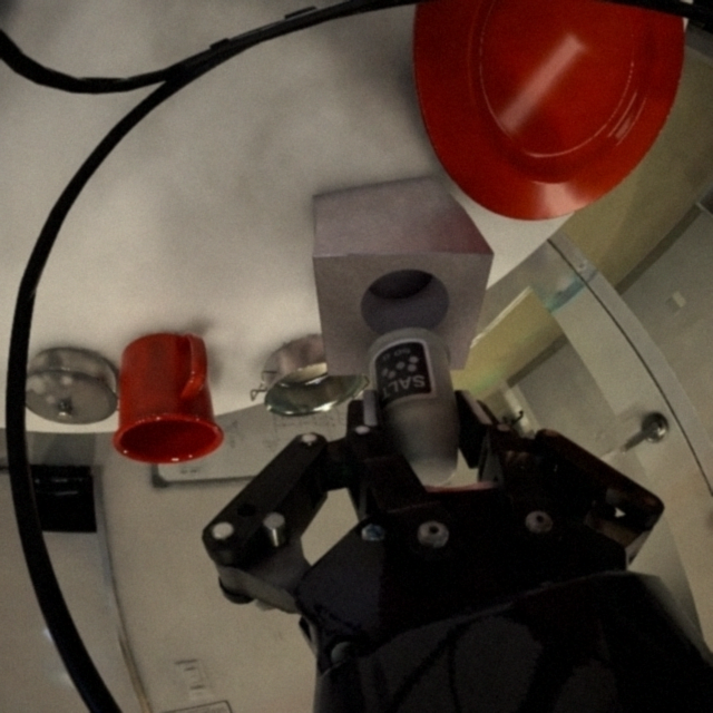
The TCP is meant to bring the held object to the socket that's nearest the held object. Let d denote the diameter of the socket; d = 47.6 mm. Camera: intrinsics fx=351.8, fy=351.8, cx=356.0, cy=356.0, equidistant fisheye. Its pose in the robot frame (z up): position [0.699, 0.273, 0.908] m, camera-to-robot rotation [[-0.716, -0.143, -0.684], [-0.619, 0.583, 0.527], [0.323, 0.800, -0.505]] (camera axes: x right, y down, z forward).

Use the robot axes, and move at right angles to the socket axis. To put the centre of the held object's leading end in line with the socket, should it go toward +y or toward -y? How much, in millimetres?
-y, 17.2 mm
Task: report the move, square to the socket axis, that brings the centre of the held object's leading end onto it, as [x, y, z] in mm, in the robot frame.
[14.7, -17.2, -4.4]
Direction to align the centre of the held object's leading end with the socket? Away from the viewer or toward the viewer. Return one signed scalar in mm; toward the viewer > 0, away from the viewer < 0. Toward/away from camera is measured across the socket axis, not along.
22.7
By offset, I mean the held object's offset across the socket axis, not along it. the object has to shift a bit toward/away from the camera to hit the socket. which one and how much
toward, 22.7 mm
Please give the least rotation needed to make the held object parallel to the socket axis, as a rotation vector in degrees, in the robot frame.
[-3, -4, 1]
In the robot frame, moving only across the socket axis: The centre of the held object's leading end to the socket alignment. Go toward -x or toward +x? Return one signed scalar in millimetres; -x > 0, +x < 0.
-14.7
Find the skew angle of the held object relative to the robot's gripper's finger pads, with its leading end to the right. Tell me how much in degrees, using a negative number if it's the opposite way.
0
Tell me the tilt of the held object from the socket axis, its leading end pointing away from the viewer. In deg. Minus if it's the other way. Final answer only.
5
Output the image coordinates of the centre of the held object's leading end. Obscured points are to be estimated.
(407, 359)
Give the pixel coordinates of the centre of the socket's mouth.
(405, 306)
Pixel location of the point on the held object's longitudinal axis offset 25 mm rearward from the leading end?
(413, 394)
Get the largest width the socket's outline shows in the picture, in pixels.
89 px
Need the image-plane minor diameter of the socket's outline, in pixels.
68 px
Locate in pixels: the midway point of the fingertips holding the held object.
(413, 406)
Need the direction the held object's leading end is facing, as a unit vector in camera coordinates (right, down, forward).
[-0.01, -0.67, 0.74]
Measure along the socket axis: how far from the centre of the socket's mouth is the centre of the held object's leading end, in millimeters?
16.9 mm
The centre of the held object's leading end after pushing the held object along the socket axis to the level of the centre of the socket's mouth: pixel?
(403, 338)
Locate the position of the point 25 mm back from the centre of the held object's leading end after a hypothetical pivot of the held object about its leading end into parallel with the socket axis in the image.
(413, 396)
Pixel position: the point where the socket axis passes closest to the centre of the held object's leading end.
(409, 328)
